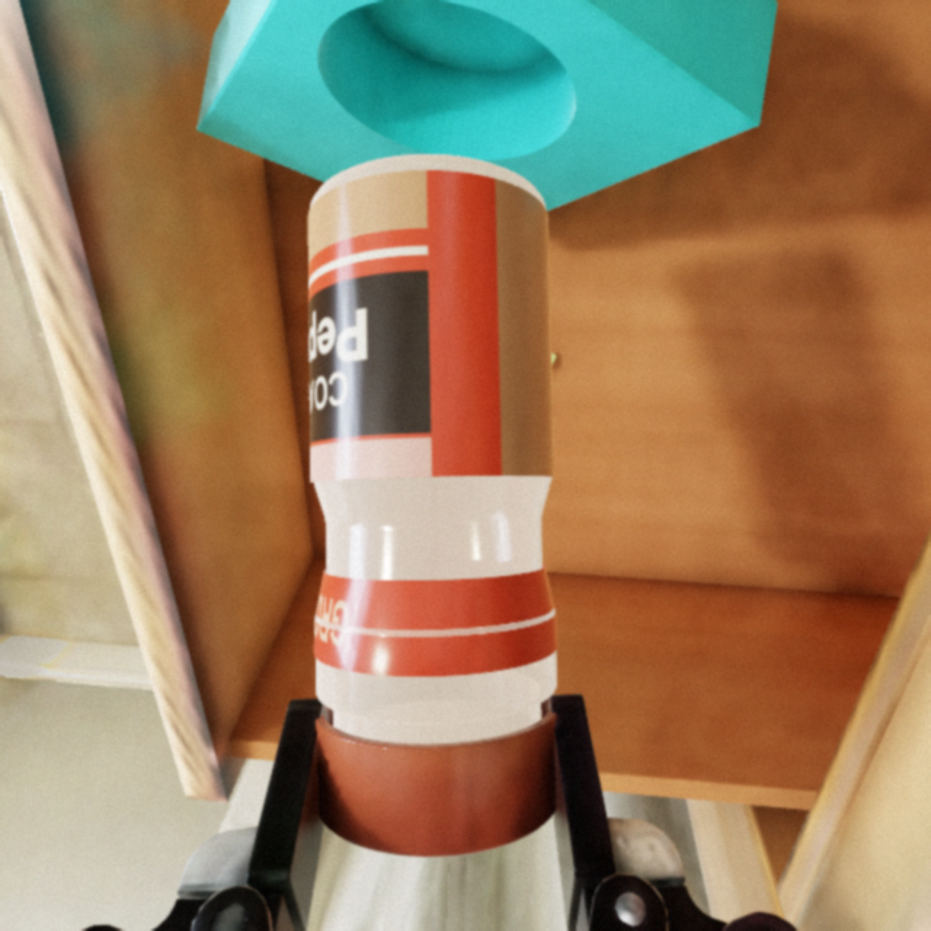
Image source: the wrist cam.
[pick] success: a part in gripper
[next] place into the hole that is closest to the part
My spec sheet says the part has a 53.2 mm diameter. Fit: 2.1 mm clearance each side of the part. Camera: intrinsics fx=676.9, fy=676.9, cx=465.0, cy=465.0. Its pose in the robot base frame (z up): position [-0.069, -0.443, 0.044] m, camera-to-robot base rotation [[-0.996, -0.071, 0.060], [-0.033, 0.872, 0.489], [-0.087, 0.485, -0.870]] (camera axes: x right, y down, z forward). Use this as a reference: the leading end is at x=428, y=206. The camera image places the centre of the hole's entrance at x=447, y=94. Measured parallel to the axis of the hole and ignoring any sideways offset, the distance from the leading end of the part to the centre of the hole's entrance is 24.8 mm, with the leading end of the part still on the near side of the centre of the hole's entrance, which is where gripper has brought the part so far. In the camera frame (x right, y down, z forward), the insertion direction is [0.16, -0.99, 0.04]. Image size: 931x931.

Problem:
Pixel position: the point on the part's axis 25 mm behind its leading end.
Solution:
x=430, y=316
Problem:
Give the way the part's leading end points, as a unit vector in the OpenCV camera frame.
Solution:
[-0.02, -1.00, 0.05]
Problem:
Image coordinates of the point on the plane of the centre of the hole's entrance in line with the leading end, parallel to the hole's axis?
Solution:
x=446, y=100
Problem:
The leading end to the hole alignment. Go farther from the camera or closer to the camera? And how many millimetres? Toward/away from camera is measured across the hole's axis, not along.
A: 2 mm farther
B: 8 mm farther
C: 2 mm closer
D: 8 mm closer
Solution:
C
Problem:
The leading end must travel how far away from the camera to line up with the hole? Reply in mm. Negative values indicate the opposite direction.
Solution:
-2
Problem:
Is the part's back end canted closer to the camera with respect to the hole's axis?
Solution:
yes
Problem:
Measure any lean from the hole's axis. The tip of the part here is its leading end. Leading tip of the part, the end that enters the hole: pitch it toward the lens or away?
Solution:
Toward the lens
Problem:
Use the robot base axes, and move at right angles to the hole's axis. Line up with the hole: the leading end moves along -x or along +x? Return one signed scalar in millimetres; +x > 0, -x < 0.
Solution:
0
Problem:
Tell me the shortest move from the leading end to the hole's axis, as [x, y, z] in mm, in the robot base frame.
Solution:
[-0.4, -1.2, 2.1]
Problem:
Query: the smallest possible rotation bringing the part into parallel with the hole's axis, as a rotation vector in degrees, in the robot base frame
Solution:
[0, 5, -9]
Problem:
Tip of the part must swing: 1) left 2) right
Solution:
2
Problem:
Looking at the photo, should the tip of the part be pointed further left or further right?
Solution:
It should be pointed further right.
